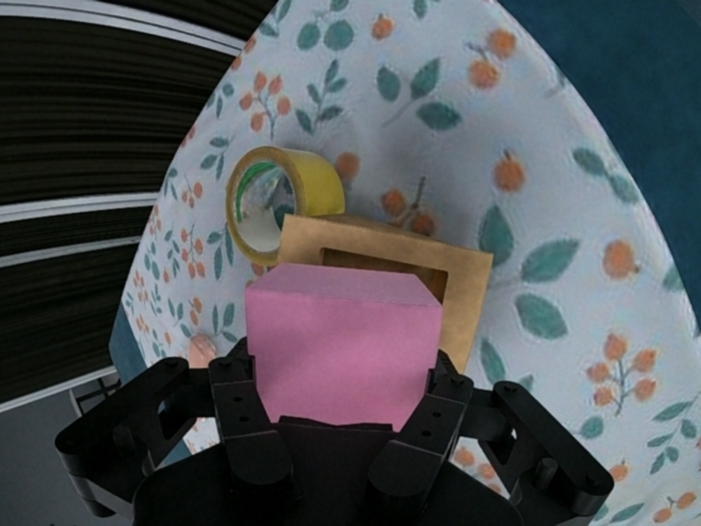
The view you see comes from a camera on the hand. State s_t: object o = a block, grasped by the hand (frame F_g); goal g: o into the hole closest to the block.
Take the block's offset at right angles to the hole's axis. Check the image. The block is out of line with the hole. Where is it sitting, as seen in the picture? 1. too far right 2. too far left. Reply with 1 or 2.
2

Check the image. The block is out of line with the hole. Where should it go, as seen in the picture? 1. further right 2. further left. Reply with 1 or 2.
1

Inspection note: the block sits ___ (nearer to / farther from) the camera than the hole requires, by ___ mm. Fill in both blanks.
Farther from, 0.9 mm

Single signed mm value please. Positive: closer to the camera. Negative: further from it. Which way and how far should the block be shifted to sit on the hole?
0.9

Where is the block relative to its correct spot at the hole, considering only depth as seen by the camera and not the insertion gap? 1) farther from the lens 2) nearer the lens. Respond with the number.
1

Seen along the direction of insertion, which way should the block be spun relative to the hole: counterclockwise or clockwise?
It should be spun clockwise.

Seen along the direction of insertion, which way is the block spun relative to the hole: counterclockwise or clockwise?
It's spun counterclockwise.

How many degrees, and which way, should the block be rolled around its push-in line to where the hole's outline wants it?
6° clockwise.

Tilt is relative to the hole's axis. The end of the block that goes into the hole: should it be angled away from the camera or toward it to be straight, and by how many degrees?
Away from the camera, 4°

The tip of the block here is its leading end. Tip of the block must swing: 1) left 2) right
1

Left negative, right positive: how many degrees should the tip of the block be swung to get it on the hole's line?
-2°

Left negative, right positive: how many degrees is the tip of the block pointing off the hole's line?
2°
